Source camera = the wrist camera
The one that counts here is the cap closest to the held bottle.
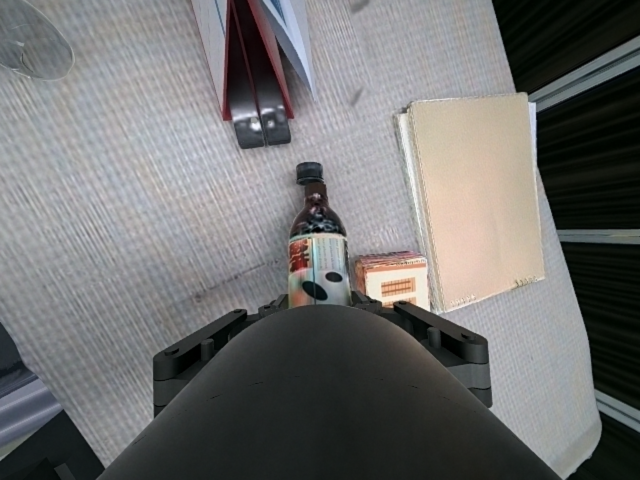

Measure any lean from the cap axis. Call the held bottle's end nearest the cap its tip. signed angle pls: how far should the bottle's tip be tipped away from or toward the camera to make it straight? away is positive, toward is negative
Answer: -15°

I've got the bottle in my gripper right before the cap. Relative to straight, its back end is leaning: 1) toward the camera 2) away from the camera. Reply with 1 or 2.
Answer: 1

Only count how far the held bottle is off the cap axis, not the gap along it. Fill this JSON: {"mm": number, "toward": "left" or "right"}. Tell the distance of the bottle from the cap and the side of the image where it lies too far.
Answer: {"mm": 6.0, "toward": "right"}

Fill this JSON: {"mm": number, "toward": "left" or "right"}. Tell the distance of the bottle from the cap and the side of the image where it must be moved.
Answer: {"mm": 6.0, "toward": "left"}
